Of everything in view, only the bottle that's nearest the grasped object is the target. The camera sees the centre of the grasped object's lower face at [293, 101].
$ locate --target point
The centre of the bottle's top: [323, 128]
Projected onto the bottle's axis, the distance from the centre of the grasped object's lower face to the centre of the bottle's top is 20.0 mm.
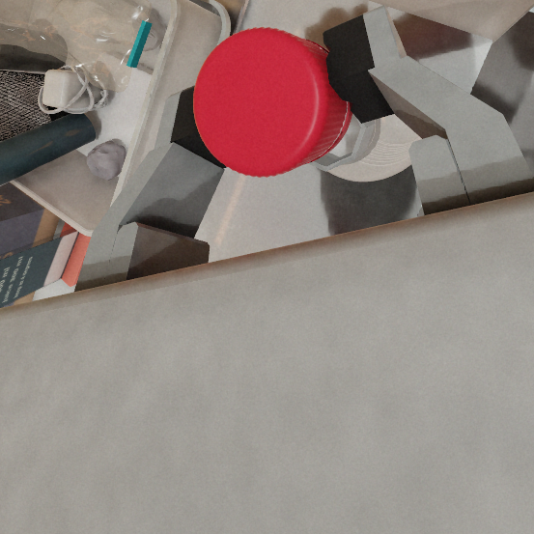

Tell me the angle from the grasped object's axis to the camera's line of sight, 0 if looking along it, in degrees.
22.1°

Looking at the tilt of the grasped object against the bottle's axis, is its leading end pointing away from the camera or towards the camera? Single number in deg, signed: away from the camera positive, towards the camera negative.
0.6

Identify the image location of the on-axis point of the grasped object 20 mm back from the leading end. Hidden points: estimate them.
[256, 101]

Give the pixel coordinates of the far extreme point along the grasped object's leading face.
[240, 110]

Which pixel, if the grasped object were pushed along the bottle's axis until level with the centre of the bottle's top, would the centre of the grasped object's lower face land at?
[318, 100]
